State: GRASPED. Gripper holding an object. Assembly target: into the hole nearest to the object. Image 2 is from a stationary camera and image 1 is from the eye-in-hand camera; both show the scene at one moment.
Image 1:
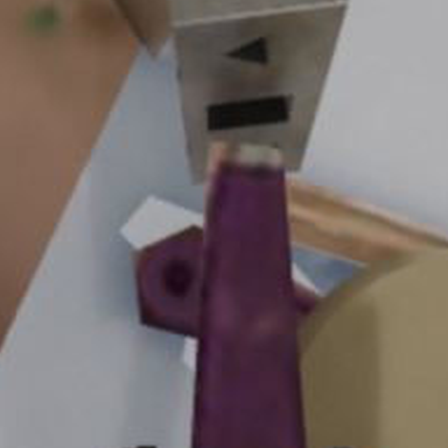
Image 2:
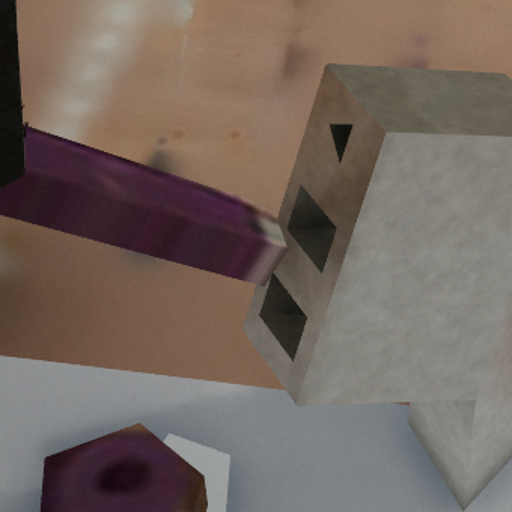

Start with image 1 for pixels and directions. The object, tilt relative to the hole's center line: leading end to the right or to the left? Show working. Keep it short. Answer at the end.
Leading end at (243, 157)
50 mm back along its center line: (245, 408)
If it were straight, that would be at (280, 415)
The difference has a component of 32.0 px to the left
At about 5.86 px/mm, that's 32.0 / 5.86 = 5.5 mm
Its back end leans asin(5.5 / 50) = 6° that way, so its leading end points to the right
Final answer: Right
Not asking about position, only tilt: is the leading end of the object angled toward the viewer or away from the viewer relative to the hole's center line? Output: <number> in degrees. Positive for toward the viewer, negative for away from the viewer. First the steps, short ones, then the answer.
If it were straight, the object would be seen about 66° from end-on
It's seen about 53° from end-on
Its back end leans 66 - 53 = 13° toward the viewer, so its leading end points away from the viewer
Final answer: -13
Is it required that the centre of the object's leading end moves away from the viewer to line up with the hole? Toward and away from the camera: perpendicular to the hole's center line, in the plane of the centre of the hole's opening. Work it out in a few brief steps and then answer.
Image 1: leading end at (243, 157), hole at (249, 113)
Image 2: leading end at (270, 247), hole at (311, 228)
Let g be the gap along the axis, d the offset away from image 1's camera, and s the offset to the right in image 1
s ≈ -2.3 mm
In image 1 it looks 7.9 mm out along the axis: 0.88 g + 0.47 d = 7.9
In image 2 it looks 3.6 mm across the axis (down is positive): 0.9 d + 0.43 s = 3.6
Solving: g = 6.3 mm, d = 5.1 mm
Final answer: No
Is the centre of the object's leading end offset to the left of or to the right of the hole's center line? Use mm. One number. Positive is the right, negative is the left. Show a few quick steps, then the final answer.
Leading end at (243, 157), hole at (249, 113)
Gap along the axis ≈ 6.3 mm
Pushed straight in, it lands at (239, 128)
Its miss has a component of 12.1 px to the left
Scale that way ≈ 5.26 px/mm
Offset = 12.1 / 5.26 = 2.3 mm
Final answer: -2.3
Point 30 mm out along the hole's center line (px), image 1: (271, 266)
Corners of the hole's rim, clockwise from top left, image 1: (206, 105), (294, 94), (288, 121), (207, 131)
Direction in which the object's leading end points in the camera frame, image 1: [0.02, -0.92, 0.39]
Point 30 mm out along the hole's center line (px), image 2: (166, 226)
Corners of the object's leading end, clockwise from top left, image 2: (272, 207), (291, 250), (268, 287), (250, 244)
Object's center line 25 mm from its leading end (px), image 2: (154, 211)
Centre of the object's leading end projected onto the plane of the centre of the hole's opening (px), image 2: (299, 247)
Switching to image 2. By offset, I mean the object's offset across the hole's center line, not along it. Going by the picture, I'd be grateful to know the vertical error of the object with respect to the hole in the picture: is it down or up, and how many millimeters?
Down, 3.6 mm
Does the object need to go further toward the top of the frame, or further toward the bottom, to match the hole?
Further toward the top
